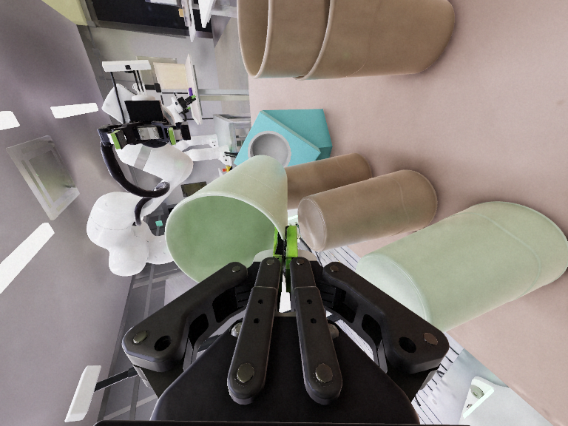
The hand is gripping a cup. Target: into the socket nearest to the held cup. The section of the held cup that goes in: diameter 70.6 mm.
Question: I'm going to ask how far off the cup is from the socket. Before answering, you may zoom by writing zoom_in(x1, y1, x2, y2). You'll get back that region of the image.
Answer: zoom_in(130, 90, 350, 310)
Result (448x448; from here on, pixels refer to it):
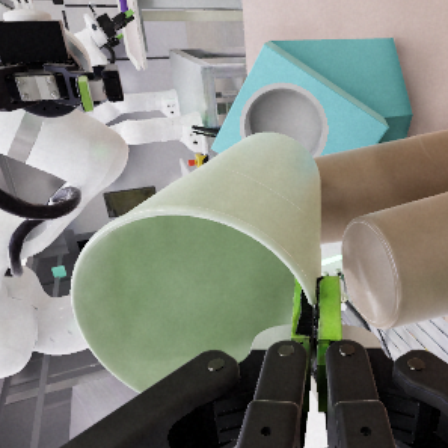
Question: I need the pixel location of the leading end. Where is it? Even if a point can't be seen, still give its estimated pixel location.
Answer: [271, 180]
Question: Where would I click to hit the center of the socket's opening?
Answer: [283, 129]
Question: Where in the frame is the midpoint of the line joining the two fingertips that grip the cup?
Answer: [316, 300]
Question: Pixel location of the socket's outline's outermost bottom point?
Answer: [285, 168]
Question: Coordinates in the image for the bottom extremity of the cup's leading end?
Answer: [273, 225]
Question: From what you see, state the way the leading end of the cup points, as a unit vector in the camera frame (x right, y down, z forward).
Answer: [0.08, -0.46, 0.88]
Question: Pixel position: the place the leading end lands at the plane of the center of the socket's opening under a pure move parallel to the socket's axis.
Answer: [286, 136]
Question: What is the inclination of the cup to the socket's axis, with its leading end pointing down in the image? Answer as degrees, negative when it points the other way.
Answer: 2
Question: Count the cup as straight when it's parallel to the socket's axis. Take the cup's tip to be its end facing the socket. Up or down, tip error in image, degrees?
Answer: Down 2°
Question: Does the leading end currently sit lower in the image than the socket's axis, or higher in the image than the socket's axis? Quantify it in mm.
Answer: lower, 6.3 mm
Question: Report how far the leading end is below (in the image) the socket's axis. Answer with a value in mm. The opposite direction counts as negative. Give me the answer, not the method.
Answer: 6.3
